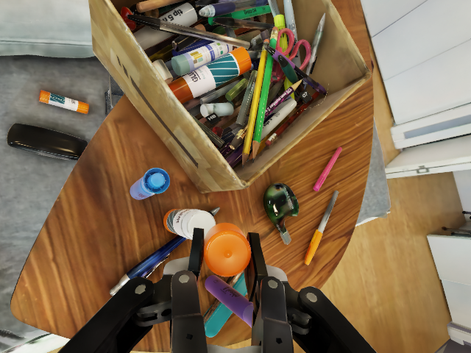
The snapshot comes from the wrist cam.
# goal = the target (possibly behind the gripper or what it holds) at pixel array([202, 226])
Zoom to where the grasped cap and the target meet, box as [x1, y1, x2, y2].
[180, 180, 300, 300]
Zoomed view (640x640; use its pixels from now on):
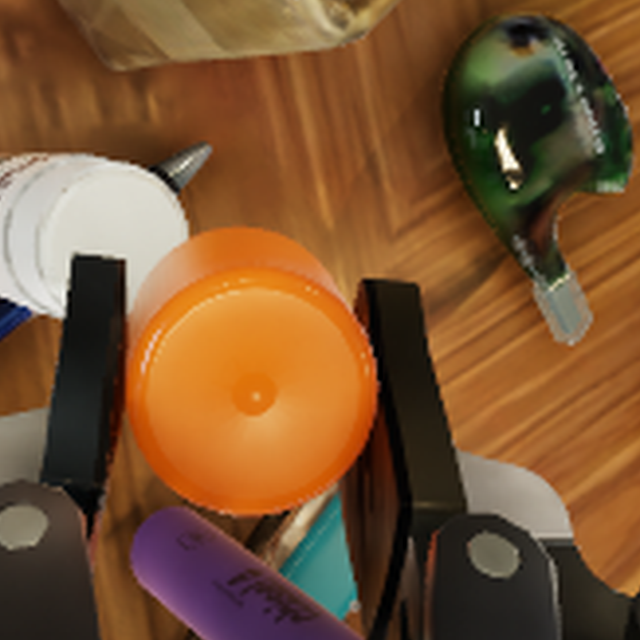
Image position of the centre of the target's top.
(118,245)
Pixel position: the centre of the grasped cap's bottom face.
(238,334)
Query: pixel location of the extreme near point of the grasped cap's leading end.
(133,301)
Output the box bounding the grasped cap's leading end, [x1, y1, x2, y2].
[128, 227, 345, 442]
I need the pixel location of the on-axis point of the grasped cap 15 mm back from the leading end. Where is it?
(250,368)
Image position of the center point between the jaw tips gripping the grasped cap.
(237,327)
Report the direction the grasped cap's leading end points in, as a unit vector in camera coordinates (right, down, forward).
[-0.14, 0.00, 0.99]
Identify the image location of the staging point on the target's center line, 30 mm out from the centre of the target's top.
(194,260)
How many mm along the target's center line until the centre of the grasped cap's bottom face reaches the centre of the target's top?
37.4 mm
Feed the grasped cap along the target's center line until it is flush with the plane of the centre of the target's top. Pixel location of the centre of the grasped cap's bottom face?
(136,303)
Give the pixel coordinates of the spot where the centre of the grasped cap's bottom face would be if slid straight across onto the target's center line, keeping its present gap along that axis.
(216,265)
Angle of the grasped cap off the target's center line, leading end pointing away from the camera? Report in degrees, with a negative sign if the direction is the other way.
16
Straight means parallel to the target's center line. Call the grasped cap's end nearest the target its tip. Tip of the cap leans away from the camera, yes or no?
Yes
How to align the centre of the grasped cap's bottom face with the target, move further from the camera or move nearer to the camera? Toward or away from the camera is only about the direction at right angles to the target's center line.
nearer
